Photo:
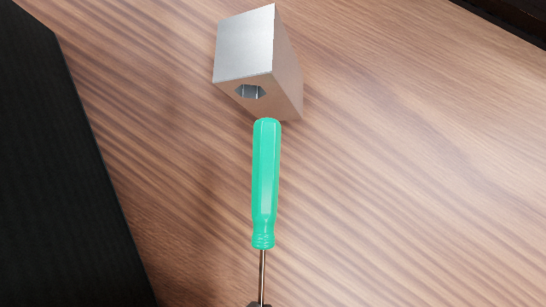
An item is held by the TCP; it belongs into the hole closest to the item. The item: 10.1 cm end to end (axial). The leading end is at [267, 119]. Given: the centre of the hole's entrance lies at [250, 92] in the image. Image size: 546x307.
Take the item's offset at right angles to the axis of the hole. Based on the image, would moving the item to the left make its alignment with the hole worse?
No
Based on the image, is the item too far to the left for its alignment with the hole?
No
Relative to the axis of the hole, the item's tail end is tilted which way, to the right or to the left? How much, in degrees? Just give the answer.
0 degrees
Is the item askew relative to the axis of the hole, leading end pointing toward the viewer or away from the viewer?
toward
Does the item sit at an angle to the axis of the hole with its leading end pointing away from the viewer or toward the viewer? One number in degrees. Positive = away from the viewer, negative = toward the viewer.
-3
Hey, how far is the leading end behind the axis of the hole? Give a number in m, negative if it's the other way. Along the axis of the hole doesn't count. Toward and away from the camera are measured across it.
-0.0027
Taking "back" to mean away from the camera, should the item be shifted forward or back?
back
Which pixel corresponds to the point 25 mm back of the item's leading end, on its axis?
[265, 178]
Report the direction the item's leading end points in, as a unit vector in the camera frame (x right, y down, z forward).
[0.03, -0.99, 0.13]
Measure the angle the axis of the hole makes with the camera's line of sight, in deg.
64 degrees
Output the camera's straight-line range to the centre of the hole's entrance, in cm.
9.4 cm
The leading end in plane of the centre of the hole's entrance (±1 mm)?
no
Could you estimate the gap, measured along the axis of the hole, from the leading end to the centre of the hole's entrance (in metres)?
0.0130 m
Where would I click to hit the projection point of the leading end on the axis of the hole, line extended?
[248, 119]
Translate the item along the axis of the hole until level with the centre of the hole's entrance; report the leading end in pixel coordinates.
[269, 90]
